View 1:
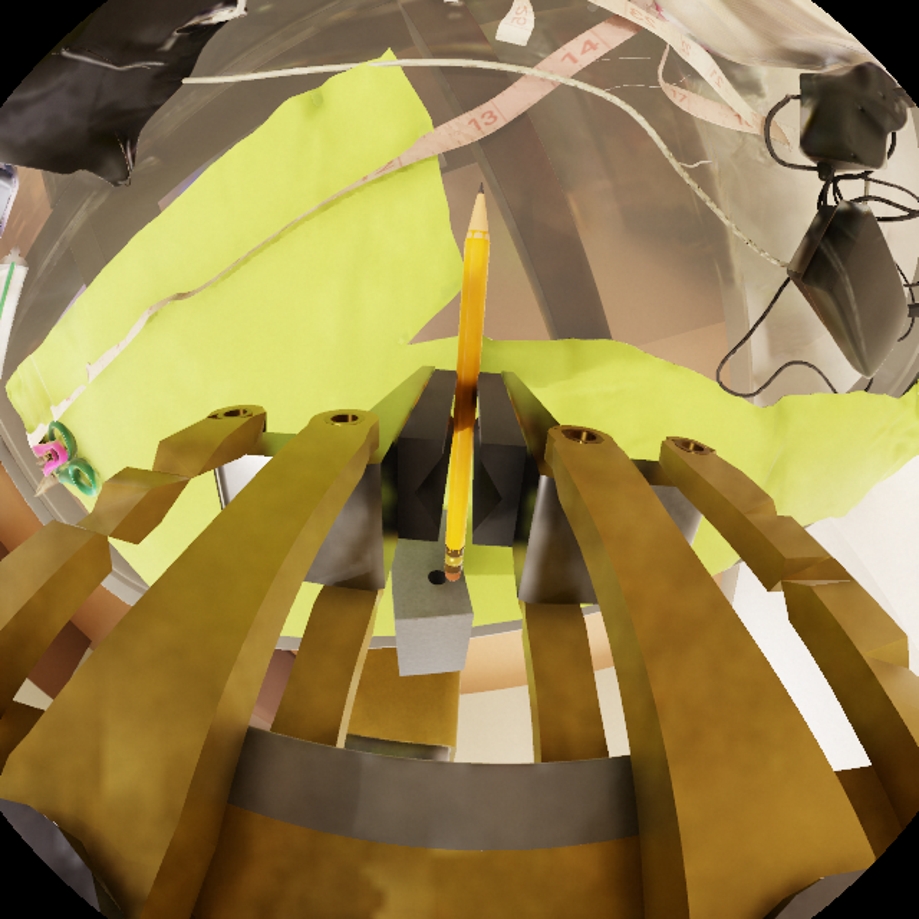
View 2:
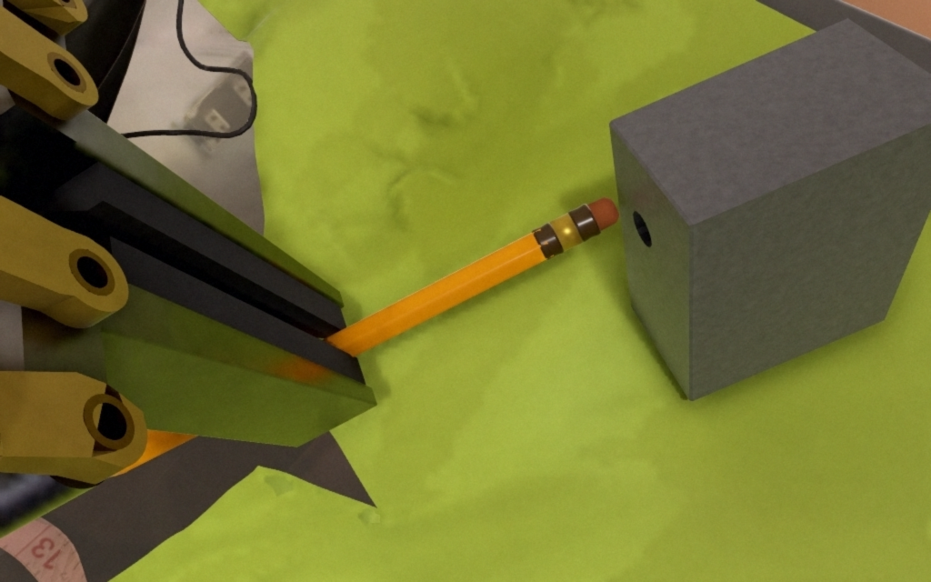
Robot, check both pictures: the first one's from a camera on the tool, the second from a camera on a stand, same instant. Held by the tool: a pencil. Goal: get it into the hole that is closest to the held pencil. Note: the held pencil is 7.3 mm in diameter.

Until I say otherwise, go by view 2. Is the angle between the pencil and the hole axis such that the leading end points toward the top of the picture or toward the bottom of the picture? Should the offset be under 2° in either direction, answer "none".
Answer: Up
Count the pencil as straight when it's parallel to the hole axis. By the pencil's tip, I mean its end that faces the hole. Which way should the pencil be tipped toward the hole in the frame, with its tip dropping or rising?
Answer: dropping
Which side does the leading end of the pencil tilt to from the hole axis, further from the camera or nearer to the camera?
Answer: Nearer
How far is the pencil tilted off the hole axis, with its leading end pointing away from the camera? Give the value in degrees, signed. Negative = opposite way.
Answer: -6
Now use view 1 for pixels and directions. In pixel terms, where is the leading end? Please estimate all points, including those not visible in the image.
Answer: x=452, y=577
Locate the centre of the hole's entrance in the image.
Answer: x=437, y=577
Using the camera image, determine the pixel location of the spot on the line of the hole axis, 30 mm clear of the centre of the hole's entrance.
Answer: x=440, y=526
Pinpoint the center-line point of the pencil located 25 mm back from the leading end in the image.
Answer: x=456, y=530
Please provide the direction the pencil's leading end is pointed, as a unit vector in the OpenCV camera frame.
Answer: [-0.06, 0.90, 0.44]
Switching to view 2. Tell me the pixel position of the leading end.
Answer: x=615, y=207
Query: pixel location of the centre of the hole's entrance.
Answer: x=642, y=229
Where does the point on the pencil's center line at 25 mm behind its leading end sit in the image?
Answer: x=510, y=260
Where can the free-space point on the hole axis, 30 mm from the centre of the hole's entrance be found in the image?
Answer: x=510, y=285
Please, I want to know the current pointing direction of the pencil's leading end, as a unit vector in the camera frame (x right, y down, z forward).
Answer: [0.89, -0.45, -0.12]
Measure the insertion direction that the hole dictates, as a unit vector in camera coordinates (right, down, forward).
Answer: [0.92, -0.39, -0.02]
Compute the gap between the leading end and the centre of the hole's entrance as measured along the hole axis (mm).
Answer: 3.0
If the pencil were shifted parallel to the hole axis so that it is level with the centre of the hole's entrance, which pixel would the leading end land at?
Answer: x=628, y=201
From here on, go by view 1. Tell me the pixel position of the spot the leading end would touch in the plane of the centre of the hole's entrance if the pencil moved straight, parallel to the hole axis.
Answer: x=452, y=582
